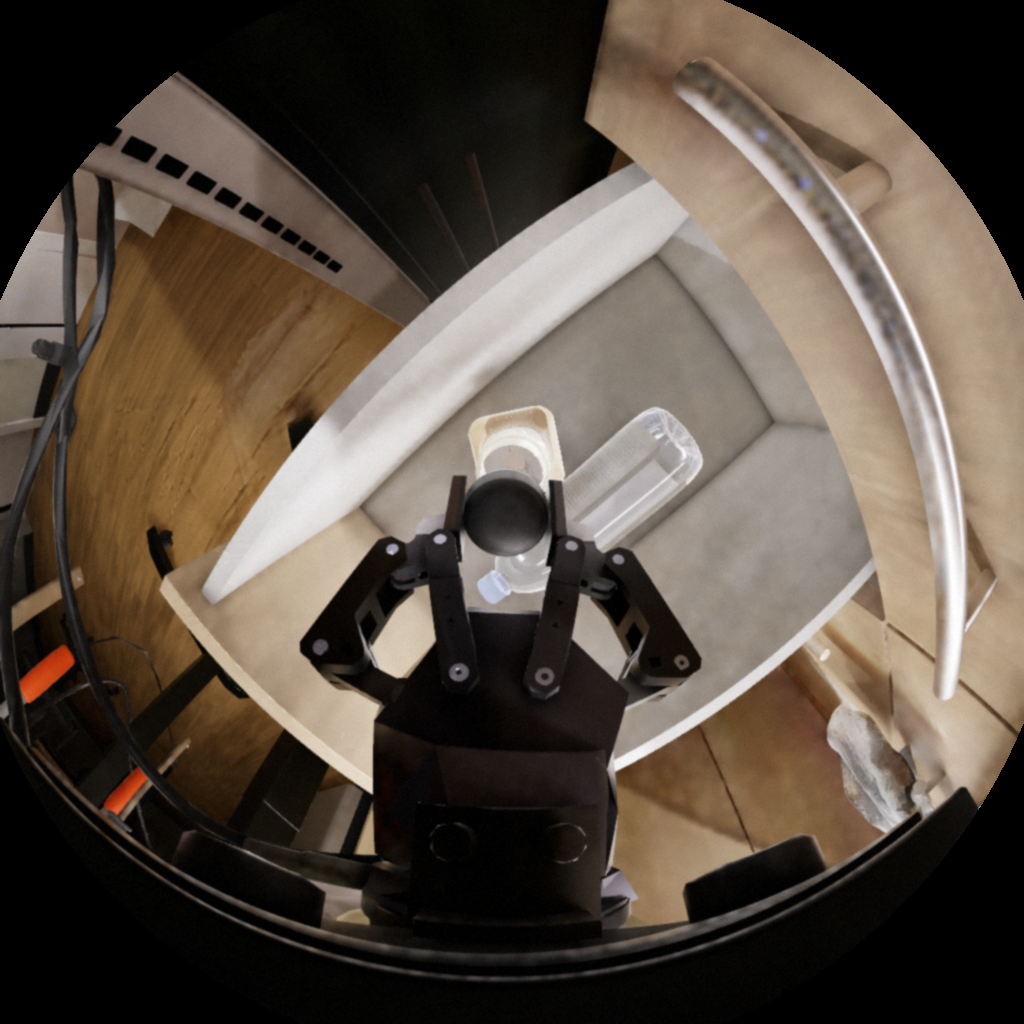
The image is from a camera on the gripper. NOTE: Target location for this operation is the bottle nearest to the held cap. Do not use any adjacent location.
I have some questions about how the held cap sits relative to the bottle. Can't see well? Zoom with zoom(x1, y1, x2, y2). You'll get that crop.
zoom(410, 410, 590, 590)
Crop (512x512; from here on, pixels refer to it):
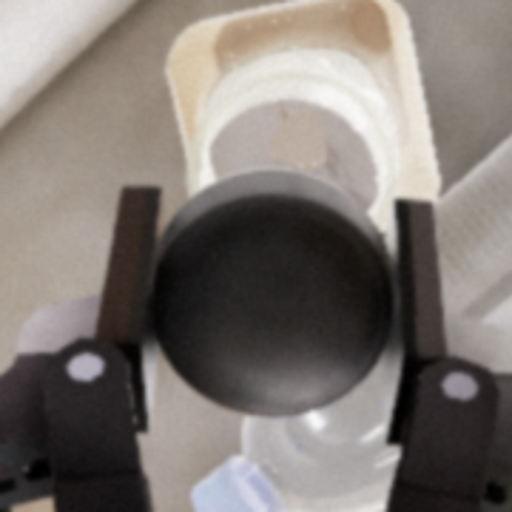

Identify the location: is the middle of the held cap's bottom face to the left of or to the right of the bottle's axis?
Left

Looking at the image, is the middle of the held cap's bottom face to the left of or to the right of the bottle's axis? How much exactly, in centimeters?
Left, 0.27 cm

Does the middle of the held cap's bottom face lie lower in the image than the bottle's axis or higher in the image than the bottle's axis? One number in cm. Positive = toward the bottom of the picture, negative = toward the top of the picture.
1.48

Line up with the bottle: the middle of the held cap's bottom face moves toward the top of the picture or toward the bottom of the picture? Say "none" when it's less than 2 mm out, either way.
Up

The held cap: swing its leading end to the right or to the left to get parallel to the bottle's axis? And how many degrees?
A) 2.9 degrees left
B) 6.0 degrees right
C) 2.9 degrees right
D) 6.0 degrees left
C

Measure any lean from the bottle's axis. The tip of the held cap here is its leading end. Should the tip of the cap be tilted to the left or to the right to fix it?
The tip should be tilted to the right.

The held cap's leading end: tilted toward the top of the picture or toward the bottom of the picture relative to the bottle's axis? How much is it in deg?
Up, 5.8 degrees

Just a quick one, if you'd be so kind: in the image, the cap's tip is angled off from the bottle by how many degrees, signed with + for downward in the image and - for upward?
-5.8°
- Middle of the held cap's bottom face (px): (272, 278)
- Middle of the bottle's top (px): (289, 190)
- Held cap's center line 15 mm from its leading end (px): (271, 312)
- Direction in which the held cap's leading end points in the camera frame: [-0.01, -0.37, 0.93]

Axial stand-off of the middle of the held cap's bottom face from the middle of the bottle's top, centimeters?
Can't tell exactly when looking along the axis: probably 0.00 to 0.90 cm. A side view would settle it.
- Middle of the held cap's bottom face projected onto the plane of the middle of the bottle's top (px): (273, 274)
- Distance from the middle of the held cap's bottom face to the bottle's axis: 1.51 cm
